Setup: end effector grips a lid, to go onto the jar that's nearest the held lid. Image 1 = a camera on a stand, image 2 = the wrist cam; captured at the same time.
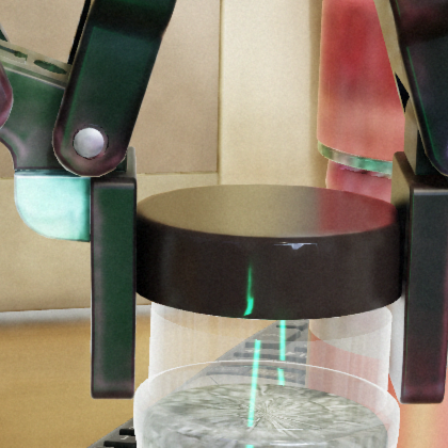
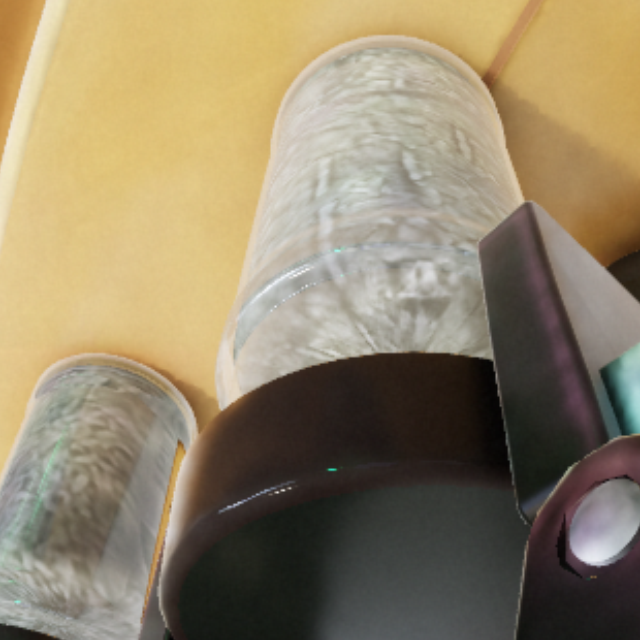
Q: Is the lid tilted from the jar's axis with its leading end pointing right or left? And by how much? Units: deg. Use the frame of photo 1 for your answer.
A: right, 1°
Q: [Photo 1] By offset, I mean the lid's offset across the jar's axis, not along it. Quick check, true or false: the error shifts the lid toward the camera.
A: True
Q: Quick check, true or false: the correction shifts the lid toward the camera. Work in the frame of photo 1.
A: False
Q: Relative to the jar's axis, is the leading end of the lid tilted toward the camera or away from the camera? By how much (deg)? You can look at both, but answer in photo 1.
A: 0°
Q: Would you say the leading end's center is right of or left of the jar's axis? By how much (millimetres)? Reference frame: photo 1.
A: left, 1.0 mm
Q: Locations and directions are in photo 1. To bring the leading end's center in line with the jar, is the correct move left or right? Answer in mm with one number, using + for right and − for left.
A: 1.0
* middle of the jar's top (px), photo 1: (267, 393)
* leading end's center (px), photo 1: (266, 285)
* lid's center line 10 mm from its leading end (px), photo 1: (267, 226)
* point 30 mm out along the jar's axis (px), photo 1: (275, 217)
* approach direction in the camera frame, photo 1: [-0.03, 0.98, 0.21]
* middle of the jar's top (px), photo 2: (399, 404)
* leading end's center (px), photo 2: (402, 520)
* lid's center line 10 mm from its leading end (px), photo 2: (409, 603)
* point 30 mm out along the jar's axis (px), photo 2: (413, 625)
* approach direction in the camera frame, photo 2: [-0.08, -0.49, 0.87]
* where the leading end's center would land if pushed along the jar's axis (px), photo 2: (395, 392)
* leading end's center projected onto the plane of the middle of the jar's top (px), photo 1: (260, 396)
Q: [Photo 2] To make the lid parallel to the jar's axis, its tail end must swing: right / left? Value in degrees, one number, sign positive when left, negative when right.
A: 1
